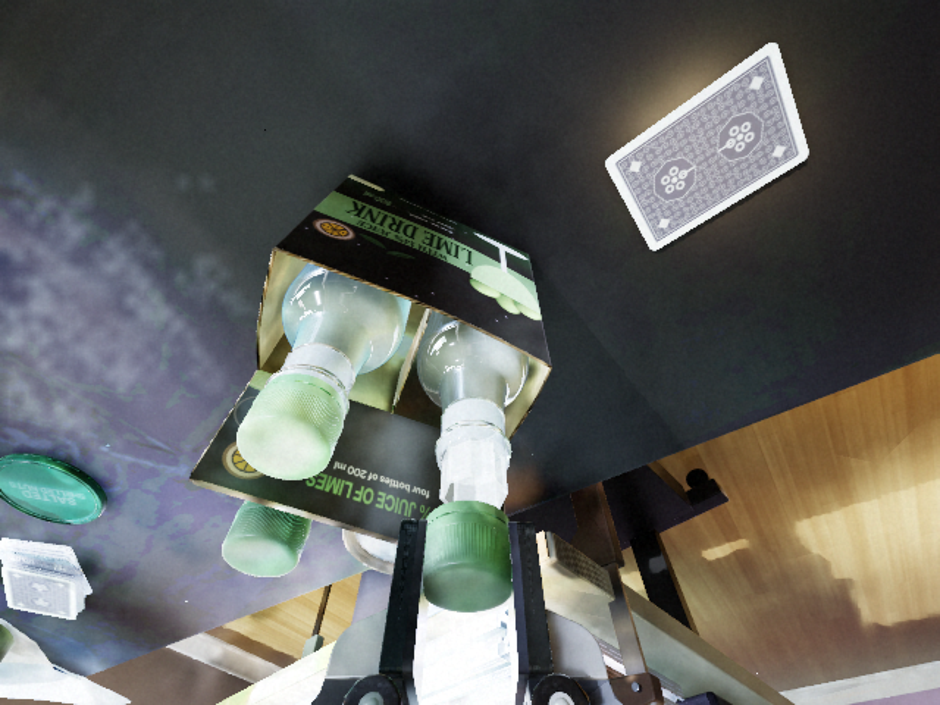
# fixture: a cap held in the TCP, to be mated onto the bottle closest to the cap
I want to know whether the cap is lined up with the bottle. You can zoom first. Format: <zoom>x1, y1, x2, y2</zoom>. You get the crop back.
<zoom>360, 420, 540, 600</zoom>
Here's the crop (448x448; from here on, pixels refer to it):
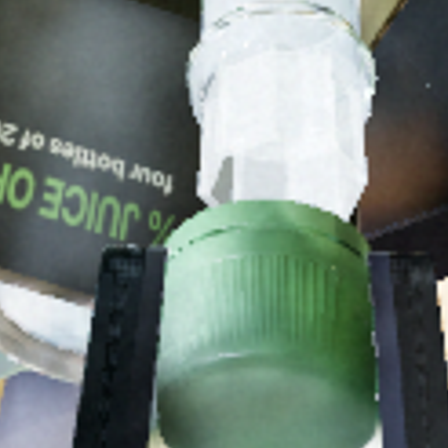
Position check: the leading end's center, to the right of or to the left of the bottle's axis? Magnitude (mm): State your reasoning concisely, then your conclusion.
Leading end at (267, 264), bottle at (282, 188)
Gap along the axis ≈ 8.4 mm
Pushed straight on, it lands at (267, 204)
Its miss has a component of 14.6 px to the left
Scale that way ≈ 8.08 px/mm
Offset = 14.6 / 8.08 = 1.8 mm
So: 1.8 mm left
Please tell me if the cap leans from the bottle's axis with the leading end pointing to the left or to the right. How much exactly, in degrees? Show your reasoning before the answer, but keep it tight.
Leading end at (267, 264)
10 mm back along its center line: (266, 344)
If it were straight, that would be at (266, 344)
The difference has a component of 0.2 px to the right
At about 9.04 px/mm, that's 0.2 / 9.04 = 0.0 mm
Its rear end leans asin(0.0 / 10) = 0° that way
So: 0 deg
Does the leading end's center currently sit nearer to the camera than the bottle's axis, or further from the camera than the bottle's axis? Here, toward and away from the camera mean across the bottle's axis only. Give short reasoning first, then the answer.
Leading end at (267, 264), bottle at (282, 188)
Gap along the axis ≈ 8.4 mm
Pushed straight on, it lands at (267, 204)
Its miss has a component of 16.3 px further from the camera
Scale that way ≈ 5.18 px/mm
Offset = 16.3 / 5.18 = 3.1 mm
So: Further
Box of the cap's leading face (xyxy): [161, 197, 372, 324]
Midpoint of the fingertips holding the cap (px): (267, 293)
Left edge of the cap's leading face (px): (161, 264)
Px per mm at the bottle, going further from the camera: 5.3
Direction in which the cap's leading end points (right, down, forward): [0.00, -0.56, 0.83]
